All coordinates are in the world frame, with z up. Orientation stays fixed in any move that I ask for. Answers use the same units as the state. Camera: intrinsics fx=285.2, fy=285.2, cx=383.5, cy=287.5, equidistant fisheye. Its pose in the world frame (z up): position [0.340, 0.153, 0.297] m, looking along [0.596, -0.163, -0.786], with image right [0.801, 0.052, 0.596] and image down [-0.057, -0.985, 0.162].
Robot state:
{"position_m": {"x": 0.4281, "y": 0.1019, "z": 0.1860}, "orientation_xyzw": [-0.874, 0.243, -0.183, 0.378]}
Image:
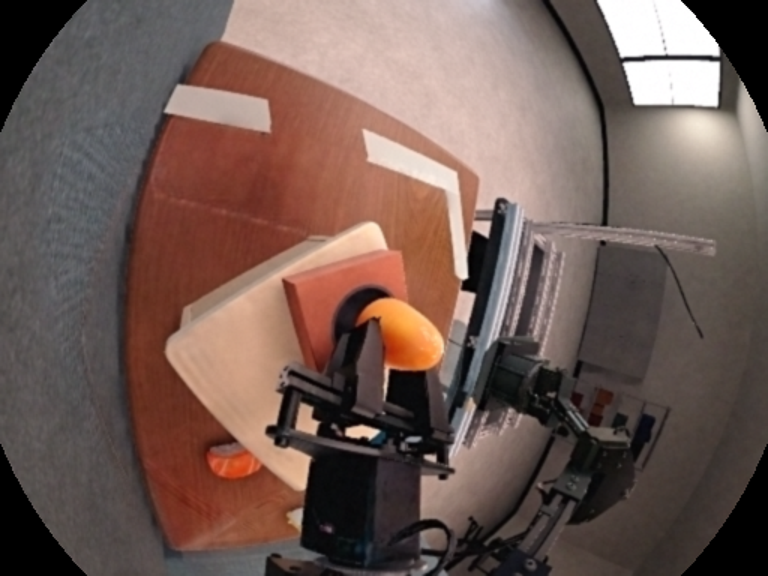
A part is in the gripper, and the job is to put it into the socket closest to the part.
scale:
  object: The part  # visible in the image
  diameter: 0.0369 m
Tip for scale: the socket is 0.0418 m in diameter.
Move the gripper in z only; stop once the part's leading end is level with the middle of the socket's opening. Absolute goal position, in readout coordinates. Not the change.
{"x": 0.4281, "y": 0.1019, "z": 0.1798}
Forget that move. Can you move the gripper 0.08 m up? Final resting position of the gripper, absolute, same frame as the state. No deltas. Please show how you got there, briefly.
Now at {"x": 0.4281, "y": 0.1019, "z": 0.1860}
Move by {"x": 0.0000, "y": 0.0000, "z": 0.0800}
x: 0.4281 + 0.0000 = 0.4281
y: 0.1019 + 0.0000 = 0.1019
z: 0.1860 + 0.0800 = 0.2660
Answer: {"x": 0.4281, "y": 0.1019, "z": 0.2660}
